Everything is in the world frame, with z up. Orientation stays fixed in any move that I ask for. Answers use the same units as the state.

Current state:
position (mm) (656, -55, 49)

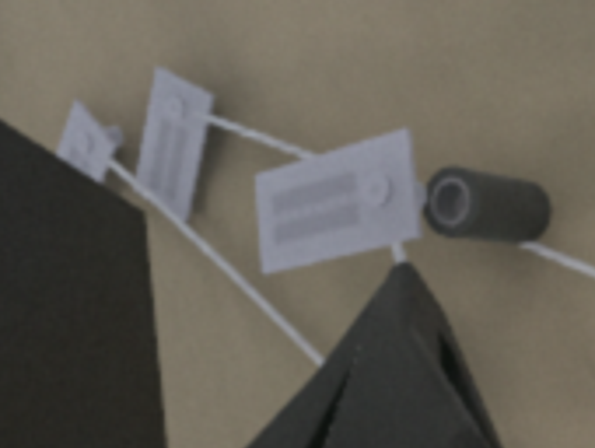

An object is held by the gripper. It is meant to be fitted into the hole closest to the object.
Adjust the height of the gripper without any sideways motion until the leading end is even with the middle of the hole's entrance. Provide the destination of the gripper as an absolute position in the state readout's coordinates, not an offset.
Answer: (656, -55, 38)

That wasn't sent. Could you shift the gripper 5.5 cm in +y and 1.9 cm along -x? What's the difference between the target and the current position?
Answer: (-19, 55, 0)
